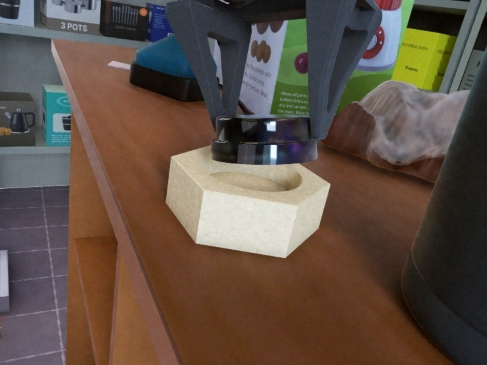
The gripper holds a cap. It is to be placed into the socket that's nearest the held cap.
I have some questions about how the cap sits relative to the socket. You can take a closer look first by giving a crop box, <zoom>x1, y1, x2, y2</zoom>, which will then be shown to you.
<zoom>150, 30, 400, 280</zoom>
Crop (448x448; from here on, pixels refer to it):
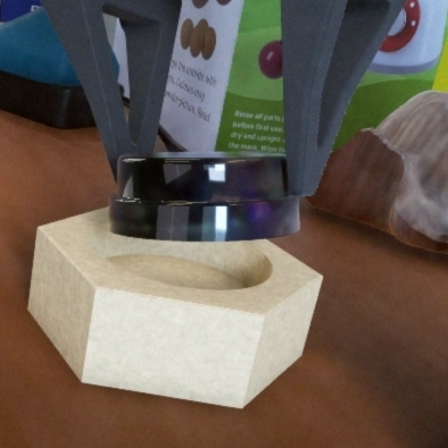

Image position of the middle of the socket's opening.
(181, 250)

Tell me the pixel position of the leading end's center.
(203, 227)

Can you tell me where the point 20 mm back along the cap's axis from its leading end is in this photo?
(203, 166)

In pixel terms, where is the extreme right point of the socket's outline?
(273, 268)

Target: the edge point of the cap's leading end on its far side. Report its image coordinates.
(207, 216)

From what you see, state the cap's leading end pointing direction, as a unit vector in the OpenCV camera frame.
[0.00, 0.98, 0.19]

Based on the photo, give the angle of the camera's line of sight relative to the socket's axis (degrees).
70°

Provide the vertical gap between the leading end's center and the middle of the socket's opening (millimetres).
12.6 mm

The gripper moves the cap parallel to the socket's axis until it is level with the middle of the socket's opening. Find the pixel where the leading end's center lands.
(195, 262)

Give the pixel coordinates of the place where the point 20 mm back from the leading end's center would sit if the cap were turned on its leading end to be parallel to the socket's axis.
(215, 168)

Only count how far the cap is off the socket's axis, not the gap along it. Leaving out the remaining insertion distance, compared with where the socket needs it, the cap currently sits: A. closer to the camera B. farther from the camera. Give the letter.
A

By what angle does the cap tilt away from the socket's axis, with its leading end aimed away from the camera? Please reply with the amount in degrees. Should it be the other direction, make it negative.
-10

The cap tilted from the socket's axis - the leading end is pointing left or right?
right

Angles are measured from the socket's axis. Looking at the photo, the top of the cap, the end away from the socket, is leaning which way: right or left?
left
